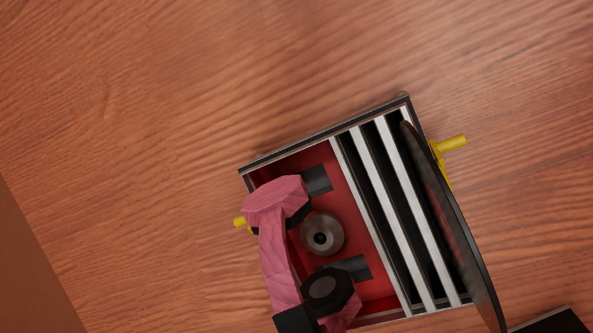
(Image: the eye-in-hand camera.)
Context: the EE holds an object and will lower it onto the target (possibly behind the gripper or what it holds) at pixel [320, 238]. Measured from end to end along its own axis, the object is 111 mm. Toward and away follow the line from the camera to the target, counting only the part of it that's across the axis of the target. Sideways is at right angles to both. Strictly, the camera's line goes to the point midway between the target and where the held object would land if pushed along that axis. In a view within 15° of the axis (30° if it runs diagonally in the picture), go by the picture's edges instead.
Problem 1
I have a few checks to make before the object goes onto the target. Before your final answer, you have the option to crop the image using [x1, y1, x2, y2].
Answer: [180, 130, 370, 320]
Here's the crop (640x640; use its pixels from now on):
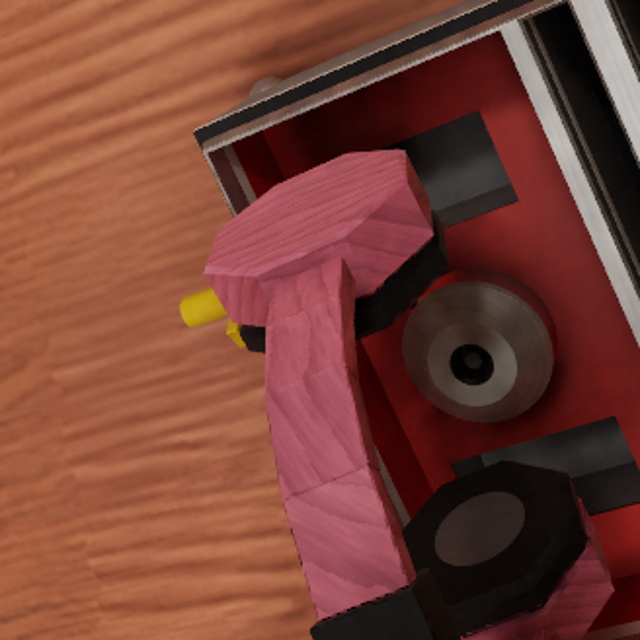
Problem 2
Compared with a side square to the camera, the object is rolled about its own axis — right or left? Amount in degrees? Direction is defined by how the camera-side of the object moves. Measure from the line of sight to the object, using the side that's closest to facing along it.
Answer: 22 degrees left
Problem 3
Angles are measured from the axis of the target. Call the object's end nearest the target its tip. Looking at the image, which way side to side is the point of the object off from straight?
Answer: Left
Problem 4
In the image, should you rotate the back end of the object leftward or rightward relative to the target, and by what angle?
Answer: Leftward, 15°
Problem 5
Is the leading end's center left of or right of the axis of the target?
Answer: Left
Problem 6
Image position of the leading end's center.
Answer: (415, 362)
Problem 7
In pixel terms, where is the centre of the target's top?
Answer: (471, 364)
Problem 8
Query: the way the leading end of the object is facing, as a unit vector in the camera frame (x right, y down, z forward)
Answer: [-0.01, -0.31, 0.95]
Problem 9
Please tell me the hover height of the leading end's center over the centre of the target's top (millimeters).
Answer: 12.5
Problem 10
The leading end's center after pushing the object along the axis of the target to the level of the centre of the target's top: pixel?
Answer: (426, 340)
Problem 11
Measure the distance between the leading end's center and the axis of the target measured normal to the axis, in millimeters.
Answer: 12.4
